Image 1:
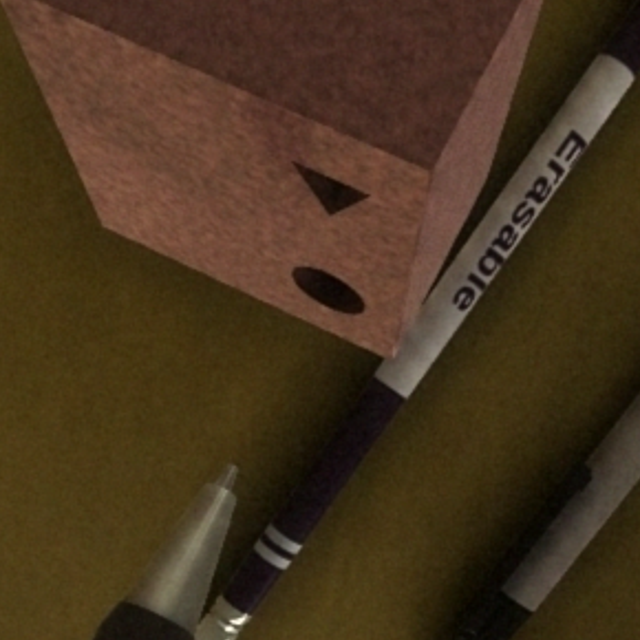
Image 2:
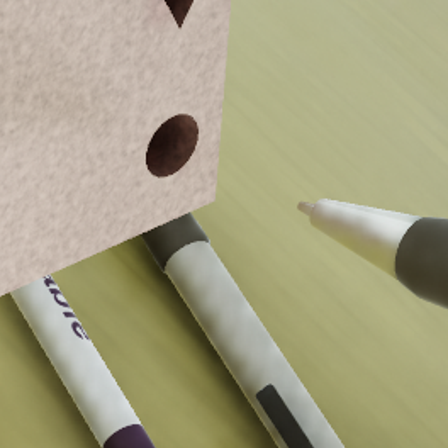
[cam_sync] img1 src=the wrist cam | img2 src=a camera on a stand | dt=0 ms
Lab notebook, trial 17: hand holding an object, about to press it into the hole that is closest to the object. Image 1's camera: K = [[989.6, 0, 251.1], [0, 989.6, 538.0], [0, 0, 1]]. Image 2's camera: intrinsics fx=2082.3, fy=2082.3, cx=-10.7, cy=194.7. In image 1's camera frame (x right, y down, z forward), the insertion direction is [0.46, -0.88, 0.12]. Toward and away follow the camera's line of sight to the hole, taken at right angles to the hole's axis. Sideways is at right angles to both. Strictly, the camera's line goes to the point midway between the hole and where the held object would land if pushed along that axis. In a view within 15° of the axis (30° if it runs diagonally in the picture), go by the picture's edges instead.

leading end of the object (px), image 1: [233, 466]
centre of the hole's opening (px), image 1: [328, 291]
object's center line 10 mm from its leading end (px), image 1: [193, 547]
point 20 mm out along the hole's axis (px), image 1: [246, 444]
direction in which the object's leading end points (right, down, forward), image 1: [0.41, -0.87, 0.27]
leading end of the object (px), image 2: [300, 205]
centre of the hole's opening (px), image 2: [172, 145]
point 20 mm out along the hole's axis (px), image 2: [277, 212]
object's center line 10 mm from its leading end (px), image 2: [362, 229]
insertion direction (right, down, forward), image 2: [-0.61, -0.44, 0.66]
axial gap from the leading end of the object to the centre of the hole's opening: 23.4 mm
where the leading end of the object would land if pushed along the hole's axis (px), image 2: [175, 127]
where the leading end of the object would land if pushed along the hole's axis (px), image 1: [331, 282]
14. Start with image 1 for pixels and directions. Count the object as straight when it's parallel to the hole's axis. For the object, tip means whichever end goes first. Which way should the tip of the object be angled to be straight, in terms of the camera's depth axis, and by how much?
Toward the camera, 9°
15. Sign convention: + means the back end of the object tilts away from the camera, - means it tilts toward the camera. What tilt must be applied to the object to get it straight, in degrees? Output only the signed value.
+9
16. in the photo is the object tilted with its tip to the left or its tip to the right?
left
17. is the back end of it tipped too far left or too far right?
right
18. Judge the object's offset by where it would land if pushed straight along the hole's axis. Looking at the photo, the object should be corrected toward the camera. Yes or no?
No
